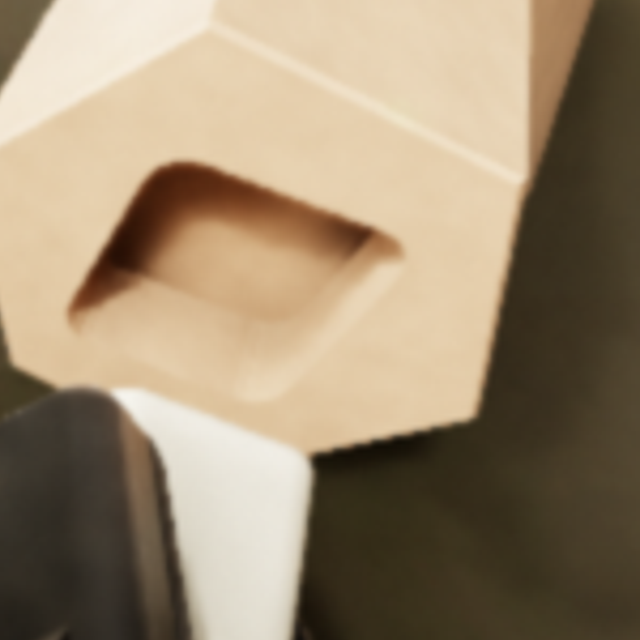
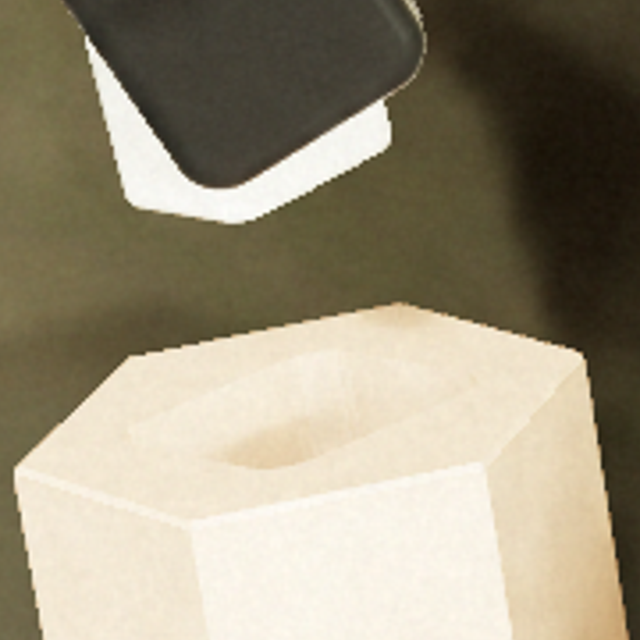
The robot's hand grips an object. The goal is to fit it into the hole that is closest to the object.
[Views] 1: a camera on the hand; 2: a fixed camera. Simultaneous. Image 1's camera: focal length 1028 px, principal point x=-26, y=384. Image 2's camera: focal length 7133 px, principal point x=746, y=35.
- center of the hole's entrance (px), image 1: x=219, y=292
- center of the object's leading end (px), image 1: x=160, y=485
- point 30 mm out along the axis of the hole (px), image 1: x=127, y=610
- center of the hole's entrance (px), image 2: x=299, y=408
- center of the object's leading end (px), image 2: x=261, y=175
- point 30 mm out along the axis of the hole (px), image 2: x=240, y=56
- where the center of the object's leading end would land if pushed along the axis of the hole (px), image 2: x=301, y=408
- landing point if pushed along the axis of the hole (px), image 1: x=217, y=292
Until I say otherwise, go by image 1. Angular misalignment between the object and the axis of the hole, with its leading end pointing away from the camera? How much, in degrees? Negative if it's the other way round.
6
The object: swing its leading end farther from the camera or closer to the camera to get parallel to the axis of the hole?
closer
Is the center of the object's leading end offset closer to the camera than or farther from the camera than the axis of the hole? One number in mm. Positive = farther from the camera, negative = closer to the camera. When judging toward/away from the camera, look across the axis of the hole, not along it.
0.0
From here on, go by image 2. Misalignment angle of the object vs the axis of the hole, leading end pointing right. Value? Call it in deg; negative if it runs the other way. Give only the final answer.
4
